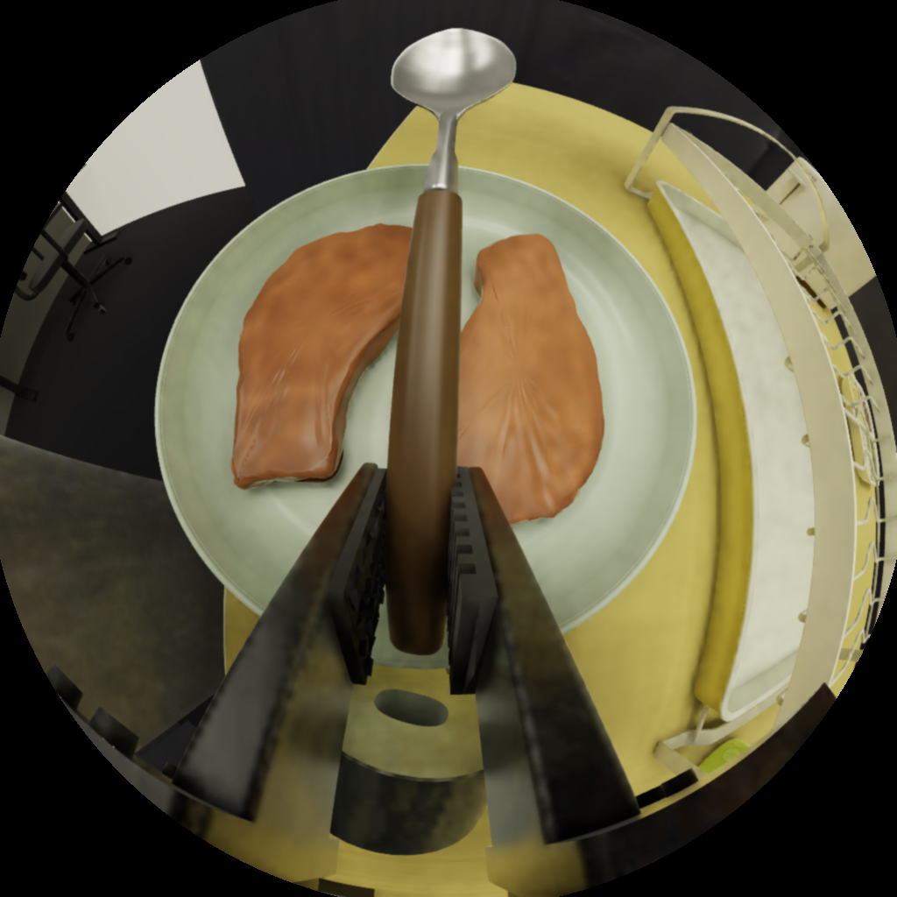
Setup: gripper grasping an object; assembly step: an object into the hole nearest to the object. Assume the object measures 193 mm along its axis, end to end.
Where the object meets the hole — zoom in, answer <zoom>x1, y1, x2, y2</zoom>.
<zoom>240, 450, 620, 830</zoom>
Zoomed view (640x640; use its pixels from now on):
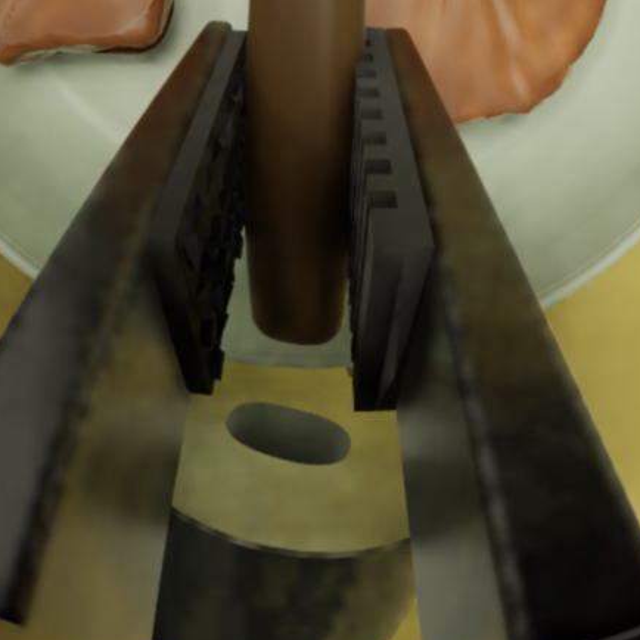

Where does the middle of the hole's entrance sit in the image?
[289, 432]

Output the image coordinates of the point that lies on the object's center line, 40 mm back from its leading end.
[304, 63]

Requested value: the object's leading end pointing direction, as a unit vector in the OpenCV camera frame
[-0.05, 0.99, 0.12]

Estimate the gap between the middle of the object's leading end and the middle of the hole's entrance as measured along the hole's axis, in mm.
16.6 mm

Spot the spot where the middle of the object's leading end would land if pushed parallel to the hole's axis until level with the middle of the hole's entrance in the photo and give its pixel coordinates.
[275, 421]

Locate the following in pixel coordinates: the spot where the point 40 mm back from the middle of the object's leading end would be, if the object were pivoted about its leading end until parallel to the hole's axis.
[361, 64]

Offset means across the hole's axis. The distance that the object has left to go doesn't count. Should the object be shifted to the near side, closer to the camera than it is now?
Yes

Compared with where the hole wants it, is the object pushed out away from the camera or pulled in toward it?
Pushed out

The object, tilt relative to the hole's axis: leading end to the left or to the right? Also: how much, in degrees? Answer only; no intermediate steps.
right, 9°

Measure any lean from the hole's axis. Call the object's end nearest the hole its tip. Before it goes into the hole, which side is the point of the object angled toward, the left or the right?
It's angled toward the right.

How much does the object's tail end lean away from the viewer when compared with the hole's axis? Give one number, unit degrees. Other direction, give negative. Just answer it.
-21

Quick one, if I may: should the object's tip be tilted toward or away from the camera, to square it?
Toward

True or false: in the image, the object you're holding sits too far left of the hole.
True

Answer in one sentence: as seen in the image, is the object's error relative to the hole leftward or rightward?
Its error is leftward.
